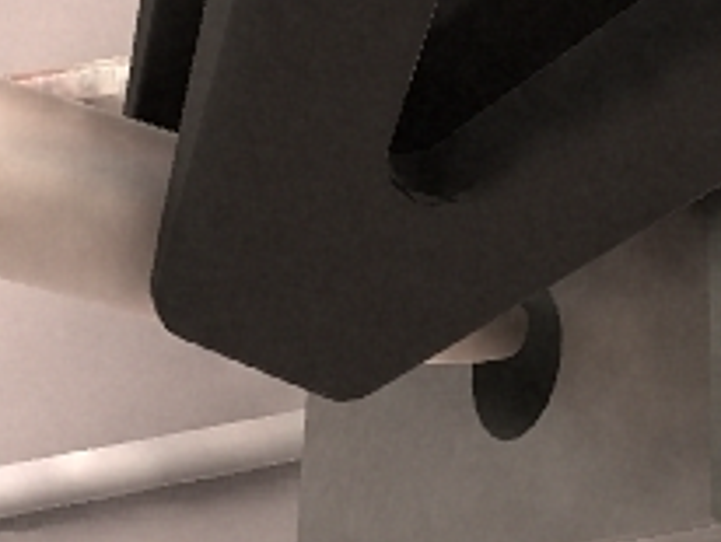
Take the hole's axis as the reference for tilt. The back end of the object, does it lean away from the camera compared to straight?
No
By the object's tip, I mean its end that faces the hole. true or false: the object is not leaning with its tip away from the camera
false
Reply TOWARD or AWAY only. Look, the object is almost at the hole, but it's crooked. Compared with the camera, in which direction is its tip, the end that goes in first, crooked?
AWAY
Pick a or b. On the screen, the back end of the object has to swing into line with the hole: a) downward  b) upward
a
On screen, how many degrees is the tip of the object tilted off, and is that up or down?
4°, down
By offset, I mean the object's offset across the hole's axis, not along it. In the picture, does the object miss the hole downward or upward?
It misses upward in the picture.
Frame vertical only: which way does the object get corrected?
Toward the bottom
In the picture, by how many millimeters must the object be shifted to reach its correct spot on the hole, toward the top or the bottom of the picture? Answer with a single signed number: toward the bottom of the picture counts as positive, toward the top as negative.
+1.7 mm
